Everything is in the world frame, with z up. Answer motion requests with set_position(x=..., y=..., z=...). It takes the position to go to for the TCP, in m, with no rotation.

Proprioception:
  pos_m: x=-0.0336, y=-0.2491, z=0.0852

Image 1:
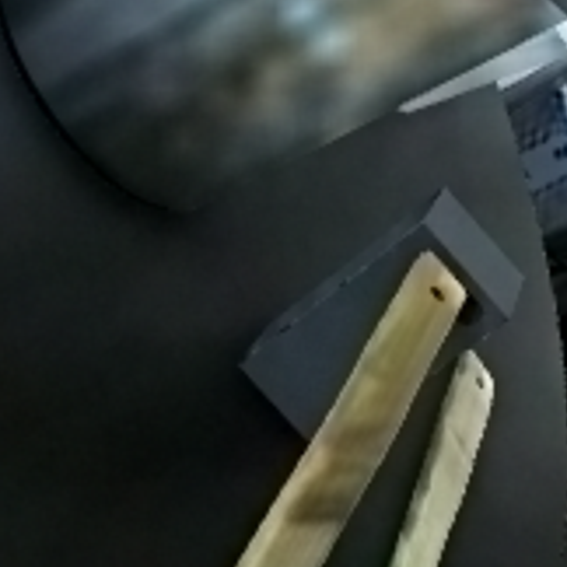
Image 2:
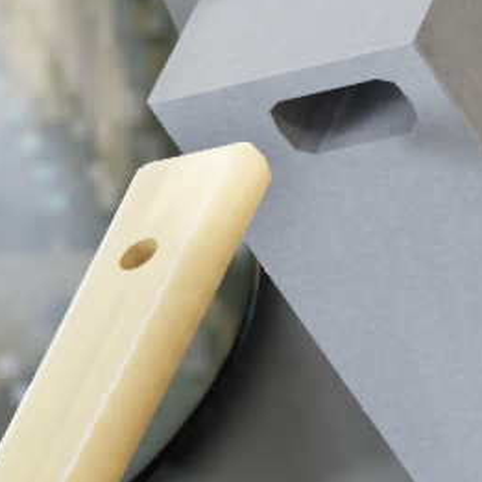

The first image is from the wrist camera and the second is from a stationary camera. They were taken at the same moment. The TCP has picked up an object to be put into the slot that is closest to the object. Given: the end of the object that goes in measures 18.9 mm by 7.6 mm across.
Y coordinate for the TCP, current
-0.2491
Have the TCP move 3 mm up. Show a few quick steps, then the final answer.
Now at x=-0.0336, y=-0.2491, z=0.0852
Move by x=0.0000, y=0.0000, z=0.0030
x: -0.0336 + 0.0000 = -0.0336
y: -0.2491 + 0.0000 = -0.2491
z: 0.0852 + 0.0030 = 0.0882
Final answer: set_position(x=-0.0336, y=-0.2491, z=0.0882)
